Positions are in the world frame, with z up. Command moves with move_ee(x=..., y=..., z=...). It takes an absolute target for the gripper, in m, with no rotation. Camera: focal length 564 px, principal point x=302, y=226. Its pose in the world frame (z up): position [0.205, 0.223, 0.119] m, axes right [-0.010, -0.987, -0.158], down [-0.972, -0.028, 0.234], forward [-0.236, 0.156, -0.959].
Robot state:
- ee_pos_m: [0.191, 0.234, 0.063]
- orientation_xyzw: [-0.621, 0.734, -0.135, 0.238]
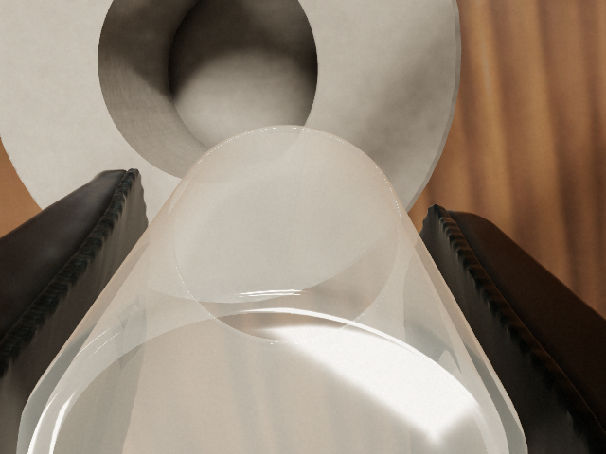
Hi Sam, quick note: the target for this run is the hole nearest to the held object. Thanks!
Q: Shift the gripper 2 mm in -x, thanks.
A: move_ee(x=0.189, y=0.234, z=0.063)
